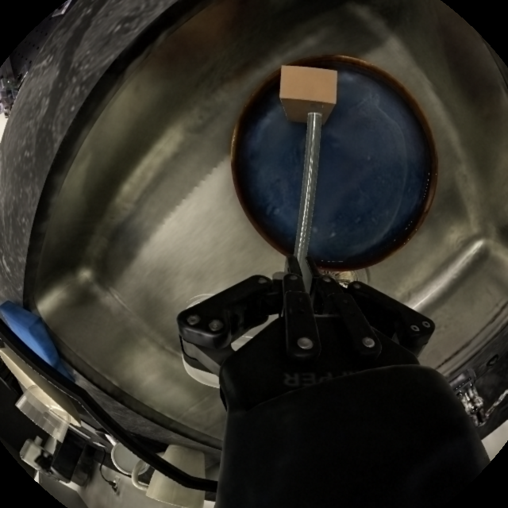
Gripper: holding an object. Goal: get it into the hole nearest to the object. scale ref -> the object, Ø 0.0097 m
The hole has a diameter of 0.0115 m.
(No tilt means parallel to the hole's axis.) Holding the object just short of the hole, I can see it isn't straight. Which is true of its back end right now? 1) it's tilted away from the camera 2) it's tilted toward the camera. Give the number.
2
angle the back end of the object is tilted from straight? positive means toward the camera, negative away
+5°
